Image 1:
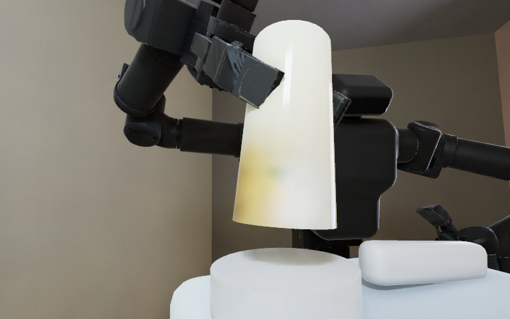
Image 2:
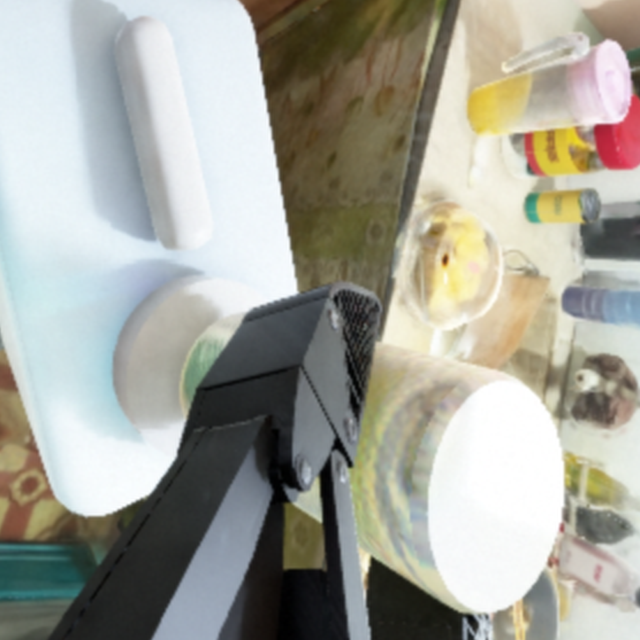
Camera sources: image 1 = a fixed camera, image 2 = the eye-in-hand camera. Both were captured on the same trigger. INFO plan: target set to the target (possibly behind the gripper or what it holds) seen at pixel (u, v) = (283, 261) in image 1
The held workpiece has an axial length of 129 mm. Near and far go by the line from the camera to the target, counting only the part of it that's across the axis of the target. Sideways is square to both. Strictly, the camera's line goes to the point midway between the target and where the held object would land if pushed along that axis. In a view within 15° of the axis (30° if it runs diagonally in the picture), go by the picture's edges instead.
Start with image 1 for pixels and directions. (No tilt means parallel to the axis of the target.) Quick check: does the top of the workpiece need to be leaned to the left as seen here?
Yes.
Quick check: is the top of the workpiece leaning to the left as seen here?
No.
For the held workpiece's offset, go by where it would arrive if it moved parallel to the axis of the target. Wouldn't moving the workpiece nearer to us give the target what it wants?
No
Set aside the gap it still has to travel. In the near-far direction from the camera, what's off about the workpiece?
It's too near the camera.
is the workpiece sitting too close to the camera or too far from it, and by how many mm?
too close to the camera, 2.4 mm
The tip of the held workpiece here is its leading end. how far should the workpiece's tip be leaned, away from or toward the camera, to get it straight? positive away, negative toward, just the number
+4°
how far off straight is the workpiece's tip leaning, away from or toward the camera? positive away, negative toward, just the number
-4°
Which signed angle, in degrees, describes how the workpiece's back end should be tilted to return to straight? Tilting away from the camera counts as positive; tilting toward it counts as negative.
-4°
